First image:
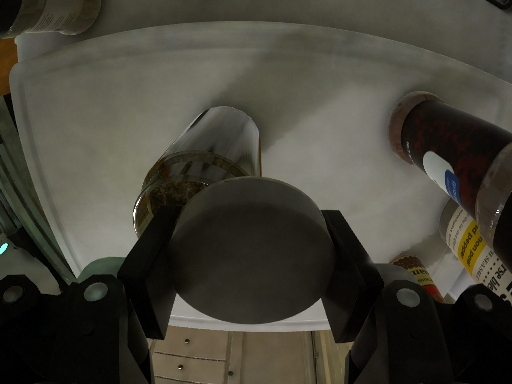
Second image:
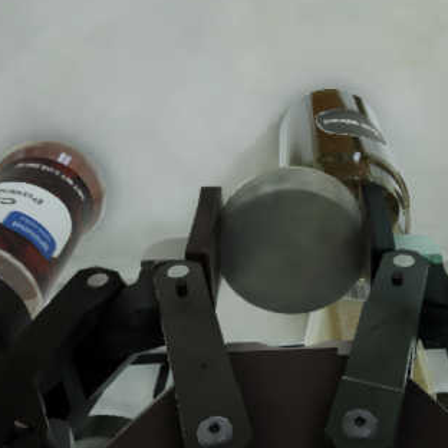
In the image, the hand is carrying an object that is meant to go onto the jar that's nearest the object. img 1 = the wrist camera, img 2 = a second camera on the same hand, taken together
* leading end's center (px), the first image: (250, 245)
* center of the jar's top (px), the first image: (191, 233)
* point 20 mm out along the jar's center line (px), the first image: (176, 283)
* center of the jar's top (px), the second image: (349, 228)
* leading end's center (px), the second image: (292, 231)
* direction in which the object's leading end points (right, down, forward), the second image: [-0.01, -0.45, 0.89]
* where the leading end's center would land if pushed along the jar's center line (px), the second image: (291, 227)
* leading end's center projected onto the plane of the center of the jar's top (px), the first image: (251, 240)

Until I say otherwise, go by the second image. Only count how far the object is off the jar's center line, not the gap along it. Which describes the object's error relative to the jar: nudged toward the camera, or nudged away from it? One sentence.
It's nudged toward the camera.

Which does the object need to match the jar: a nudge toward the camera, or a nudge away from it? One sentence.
It needs a nudge away from the camera.

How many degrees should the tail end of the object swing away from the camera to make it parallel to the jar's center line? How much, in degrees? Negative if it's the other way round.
-2

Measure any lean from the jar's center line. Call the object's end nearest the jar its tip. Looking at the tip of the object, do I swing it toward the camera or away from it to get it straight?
Away

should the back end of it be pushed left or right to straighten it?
right

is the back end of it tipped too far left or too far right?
left
